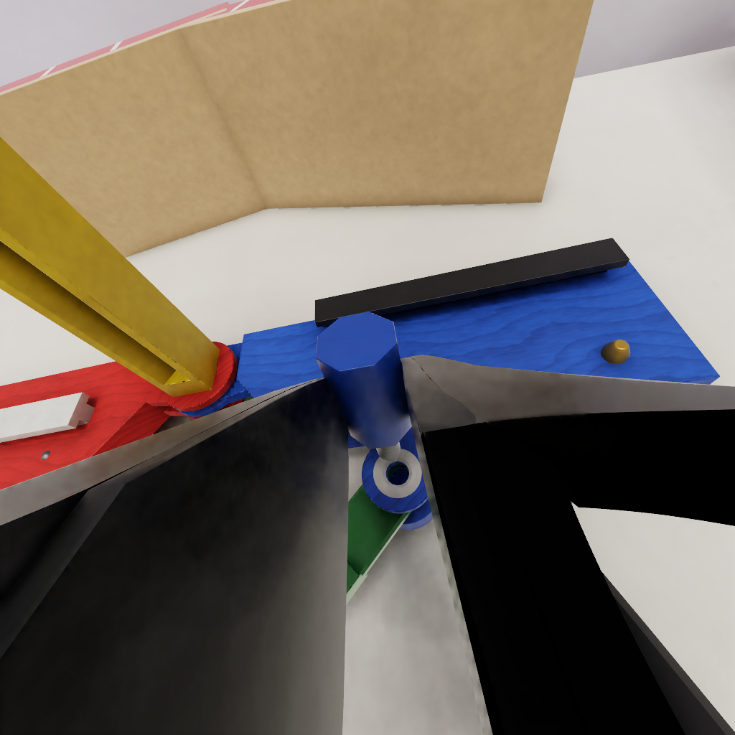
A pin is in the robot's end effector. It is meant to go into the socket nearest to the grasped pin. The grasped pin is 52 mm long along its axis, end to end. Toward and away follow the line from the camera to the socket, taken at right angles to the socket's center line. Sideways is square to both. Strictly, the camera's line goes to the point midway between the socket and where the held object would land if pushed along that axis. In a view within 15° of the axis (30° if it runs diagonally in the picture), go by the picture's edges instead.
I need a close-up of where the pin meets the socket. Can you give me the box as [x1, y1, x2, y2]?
[360, 400, 460, 500]
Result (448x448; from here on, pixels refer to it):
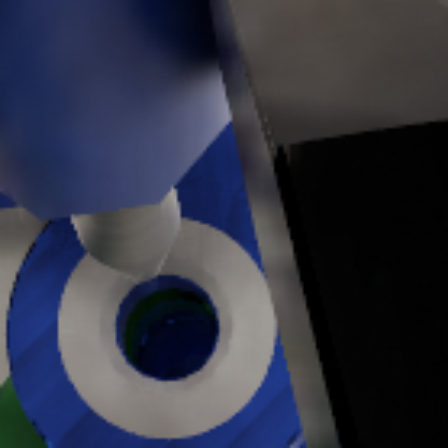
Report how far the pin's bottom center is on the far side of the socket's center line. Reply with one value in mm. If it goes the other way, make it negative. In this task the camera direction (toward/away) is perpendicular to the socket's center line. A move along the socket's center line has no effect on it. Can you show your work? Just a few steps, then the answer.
Bottom at (142, 267), socket at (165, 323)
Gap along the axis ≈ 6.8 mm
Pushed straight in, it lands at (155, 293)
Its miss has a component of 31.6 px further from the camera
Scale that way ≈ 13.63 px/mm
Offset = 31.6 / 13.63 = 2.3 mm
So: 2.3
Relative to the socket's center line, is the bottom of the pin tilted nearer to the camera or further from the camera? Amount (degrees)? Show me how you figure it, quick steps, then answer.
Bottom at (142, 267)
30 mm back along its center line: (67, 21)
If it were straight, that would be at (64, 107)
The difference has a component of 79.1 px further from the camera
At about 16.68 px/mm, that's 79.1 / 16.68 = 4.7 mm
Its top leans asin(4.7 / 30) = 9° that way, so its bottom points nearer to the camera
So: 9° nearer
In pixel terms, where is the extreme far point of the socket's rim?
(139, 271)
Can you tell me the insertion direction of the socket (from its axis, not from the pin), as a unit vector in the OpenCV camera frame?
[0.20, 0.52, 0.83]
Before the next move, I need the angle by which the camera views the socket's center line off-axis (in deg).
16
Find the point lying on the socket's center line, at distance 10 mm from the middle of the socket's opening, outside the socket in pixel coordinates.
(146, 286)
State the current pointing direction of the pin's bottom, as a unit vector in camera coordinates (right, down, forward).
[0.19, 0.66, 0.72]
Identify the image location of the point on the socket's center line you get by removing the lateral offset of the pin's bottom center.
(152, 299)
